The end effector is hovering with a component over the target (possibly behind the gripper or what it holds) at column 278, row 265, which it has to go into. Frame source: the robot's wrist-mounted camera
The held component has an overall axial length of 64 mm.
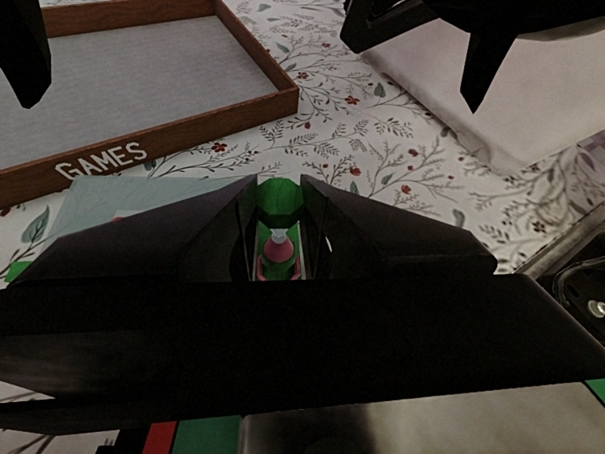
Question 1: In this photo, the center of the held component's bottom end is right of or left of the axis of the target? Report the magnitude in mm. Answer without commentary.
0 mm
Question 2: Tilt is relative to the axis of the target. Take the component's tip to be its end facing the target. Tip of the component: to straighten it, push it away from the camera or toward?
Away
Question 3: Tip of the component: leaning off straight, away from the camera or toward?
Toward
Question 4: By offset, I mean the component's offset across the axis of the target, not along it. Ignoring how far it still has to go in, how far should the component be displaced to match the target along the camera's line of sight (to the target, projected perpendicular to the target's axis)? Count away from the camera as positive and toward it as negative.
-2 mm
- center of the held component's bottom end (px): (278, 257)
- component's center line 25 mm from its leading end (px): (278, 238)
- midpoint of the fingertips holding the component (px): (279, 188)
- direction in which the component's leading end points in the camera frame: [-0.10, 0.55, 0.83]
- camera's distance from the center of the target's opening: 16.4 cm
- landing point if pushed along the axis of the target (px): (278, 262)
